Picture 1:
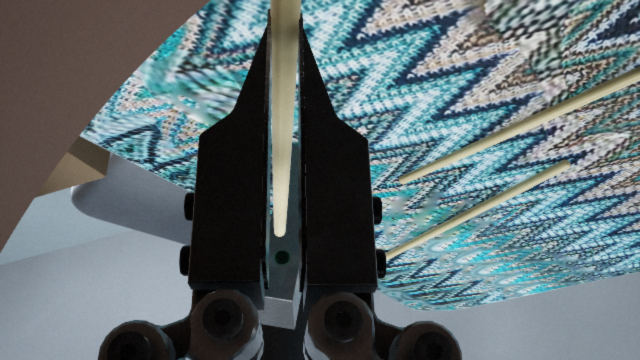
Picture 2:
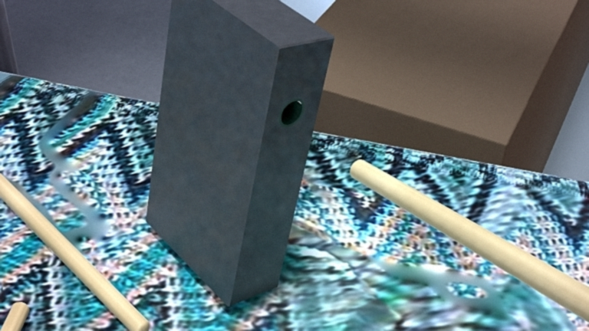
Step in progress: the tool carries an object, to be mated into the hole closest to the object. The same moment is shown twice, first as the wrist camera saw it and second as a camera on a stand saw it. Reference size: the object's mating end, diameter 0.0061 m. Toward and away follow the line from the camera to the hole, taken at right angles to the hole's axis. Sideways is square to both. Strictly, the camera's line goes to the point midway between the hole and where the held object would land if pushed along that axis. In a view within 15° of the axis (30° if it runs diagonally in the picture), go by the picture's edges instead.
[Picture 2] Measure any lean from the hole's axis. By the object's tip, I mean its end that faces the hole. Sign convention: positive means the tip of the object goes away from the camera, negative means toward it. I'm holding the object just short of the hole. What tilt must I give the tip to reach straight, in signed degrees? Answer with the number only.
-11
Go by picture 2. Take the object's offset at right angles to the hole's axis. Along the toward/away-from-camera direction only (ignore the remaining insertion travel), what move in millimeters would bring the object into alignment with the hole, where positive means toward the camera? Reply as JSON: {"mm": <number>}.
{"mm": 1.6}
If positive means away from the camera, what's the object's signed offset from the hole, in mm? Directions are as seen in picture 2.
+1.6 mm
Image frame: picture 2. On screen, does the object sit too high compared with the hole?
No
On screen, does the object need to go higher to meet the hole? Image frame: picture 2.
Yes
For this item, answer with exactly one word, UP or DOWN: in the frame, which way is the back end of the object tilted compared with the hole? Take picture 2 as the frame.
UP
